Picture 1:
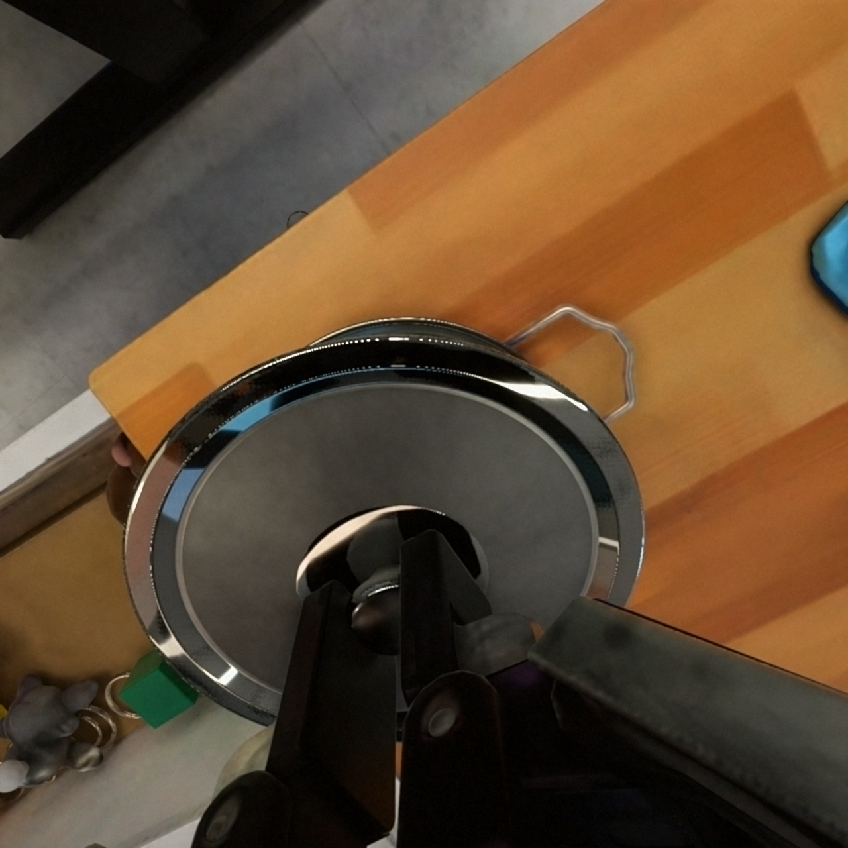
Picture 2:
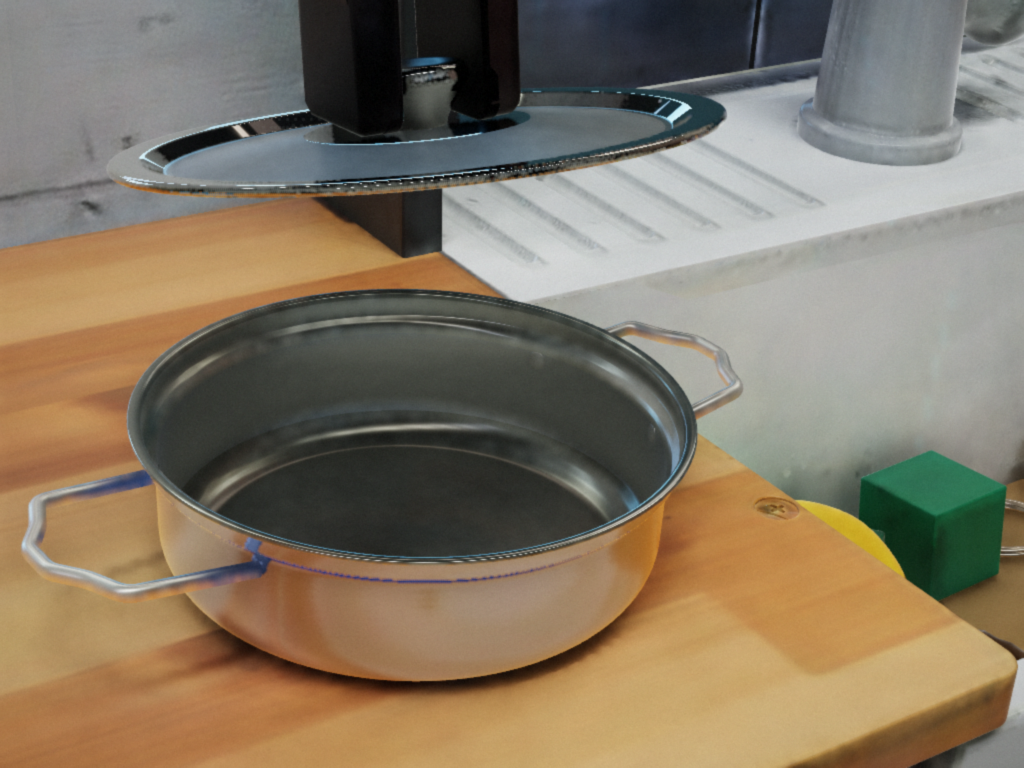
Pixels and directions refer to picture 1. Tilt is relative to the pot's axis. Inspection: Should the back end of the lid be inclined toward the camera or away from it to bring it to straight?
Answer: The back end should be inclined 11° toward the camera.
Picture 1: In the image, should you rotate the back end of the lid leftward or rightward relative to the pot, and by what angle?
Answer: Leftward, 10°
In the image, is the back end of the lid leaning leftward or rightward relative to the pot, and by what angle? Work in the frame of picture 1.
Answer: Rightward, 10°
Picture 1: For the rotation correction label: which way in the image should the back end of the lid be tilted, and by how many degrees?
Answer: Left, 10°
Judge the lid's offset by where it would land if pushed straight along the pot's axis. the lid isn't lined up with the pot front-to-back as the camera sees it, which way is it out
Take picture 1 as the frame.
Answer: forward, toward the camera
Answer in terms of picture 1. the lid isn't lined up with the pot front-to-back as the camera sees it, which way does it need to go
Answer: back, away from the camera
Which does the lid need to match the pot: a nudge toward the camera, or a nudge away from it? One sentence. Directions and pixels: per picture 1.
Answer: It needs a nudge away from the camera.
